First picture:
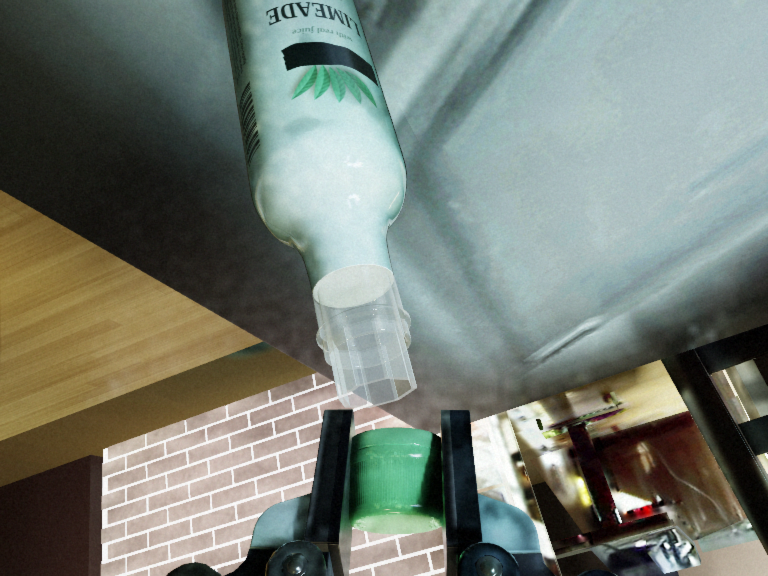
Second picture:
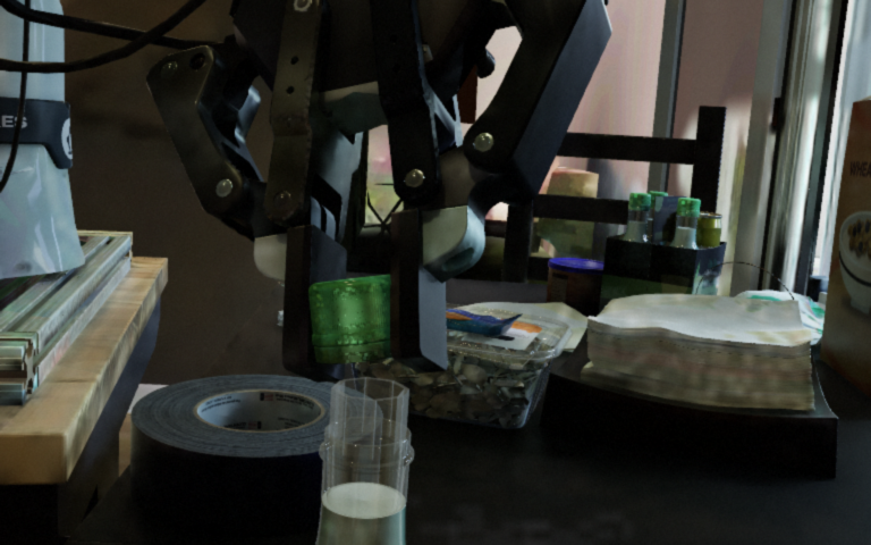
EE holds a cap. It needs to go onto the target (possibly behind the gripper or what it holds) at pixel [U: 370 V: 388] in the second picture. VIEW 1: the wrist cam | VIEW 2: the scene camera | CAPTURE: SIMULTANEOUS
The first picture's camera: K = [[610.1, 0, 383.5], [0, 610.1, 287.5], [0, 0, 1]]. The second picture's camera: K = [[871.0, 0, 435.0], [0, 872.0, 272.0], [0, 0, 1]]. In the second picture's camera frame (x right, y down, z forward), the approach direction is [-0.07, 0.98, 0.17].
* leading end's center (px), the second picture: (365, 356)
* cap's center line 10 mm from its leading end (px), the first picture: (396, 483)
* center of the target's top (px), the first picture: (378, 393)
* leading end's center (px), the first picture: (396, 444)
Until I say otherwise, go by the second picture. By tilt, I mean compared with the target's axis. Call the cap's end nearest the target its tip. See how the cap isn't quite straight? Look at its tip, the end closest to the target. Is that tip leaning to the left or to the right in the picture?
Right
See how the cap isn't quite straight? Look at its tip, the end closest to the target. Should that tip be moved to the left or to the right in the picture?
Left
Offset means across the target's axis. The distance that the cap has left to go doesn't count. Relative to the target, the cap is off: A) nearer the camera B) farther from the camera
A
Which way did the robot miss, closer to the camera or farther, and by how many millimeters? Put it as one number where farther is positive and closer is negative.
-9 mm
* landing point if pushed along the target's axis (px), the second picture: (363, 398)
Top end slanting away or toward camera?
away
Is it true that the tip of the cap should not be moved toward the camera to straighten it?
Yes
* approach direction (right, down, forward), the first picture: [-0.22, -0.85, 0.48]
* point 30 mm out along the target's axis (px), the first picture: (406, 514)
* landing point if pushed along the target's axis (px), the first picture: (386, 402)
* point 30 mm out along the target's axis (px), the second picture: (377, 277)
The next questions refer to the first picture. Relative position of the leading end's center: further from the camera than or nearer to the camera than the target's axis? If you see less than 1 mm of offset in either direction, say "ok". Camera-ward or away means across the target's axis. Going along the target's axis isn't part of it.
further
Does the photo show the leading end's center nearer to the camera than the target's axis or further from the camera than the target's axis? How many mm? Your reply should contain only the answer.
9 mm further
